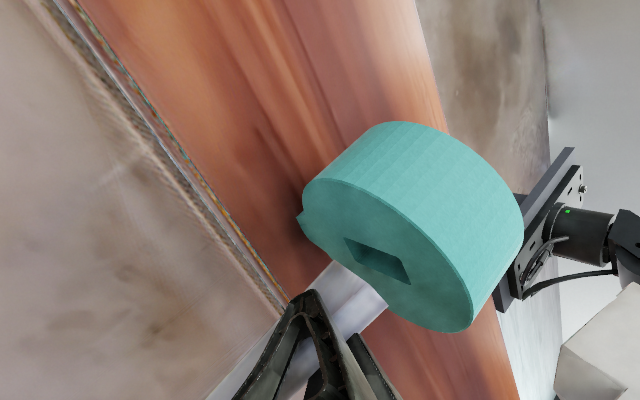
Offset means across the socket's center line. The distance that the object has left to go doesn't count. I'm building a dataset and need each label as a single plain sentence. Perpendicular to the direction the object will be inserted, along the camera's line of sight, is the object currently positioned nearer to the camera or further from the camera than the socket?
It is positioned further from the camera.
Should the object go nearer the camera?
Yes
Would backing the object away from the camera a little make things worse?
Yes
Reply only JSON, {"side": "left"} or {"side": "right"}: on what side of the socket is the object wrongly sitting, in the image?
{"side": "right"}
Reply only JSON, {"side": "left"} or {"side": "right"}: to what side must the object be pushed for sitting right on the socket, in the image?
{"side": "left"}
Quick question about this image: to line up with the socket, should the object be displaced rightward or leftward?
It should be displaced leftward.
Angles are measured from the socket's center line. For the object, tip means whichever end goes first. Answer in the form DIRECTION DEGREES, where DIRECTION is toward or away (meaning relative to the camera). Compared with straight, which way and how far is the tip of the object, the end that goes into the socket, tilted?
toward 13
